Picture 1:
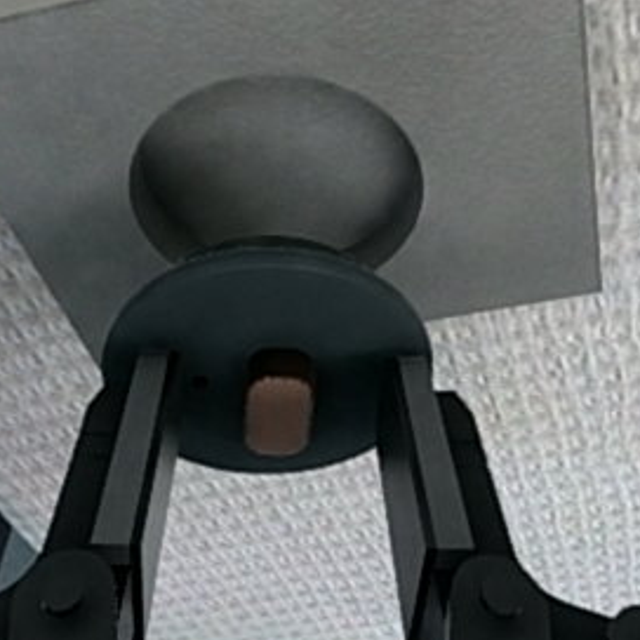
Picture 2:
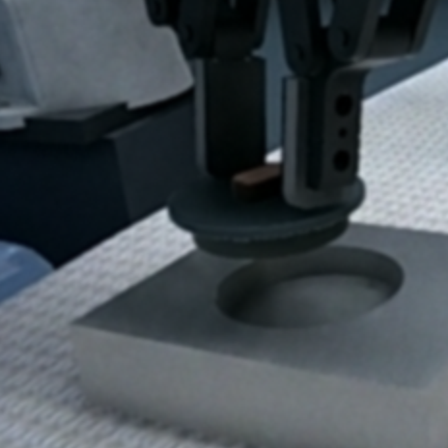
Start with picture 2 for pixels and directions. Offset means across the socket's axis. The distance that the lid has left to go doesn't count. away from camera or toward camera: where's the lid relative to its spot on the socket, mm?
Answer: toward camera, 7.1 mm
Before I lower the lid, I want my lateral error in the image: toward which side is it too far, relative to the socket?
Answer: The left.
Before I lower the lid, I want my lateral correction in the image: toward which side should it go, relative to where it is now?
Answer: The right.
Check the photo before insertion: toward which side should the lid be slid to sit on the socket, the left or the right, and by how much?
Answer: The right, 9.9 mm
